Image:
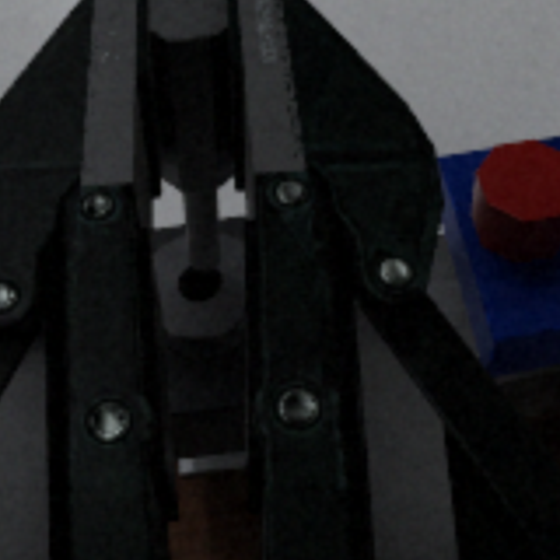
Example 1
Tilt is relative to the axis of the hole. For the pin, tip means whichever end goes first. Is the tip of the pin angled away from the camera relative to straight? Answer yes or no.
no

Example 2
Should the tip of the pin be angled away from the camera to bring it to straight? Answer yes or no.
yes

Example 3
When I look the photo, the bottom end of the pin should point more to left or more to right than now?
right

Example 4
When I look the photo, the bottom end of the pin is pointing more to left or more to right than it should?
left

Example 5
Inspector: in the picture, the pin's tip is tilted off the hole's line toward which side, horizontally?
Left

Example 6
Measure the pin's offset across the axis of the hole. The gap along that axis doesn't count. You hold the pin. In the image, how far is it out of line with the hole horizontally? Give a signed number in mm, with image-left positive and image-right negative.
-2.0 mm

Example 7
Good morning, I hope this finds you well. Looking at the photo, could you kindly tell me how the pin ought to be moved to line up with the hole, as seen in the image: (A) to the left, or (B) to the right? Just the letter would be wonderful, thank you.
A

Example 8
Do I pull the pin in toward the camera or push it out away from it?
Pull it in toward the camera, 1.4 mm.

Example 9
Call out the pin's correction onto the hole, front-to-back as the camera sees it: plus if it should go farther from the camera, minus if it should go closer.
-1.4 mm
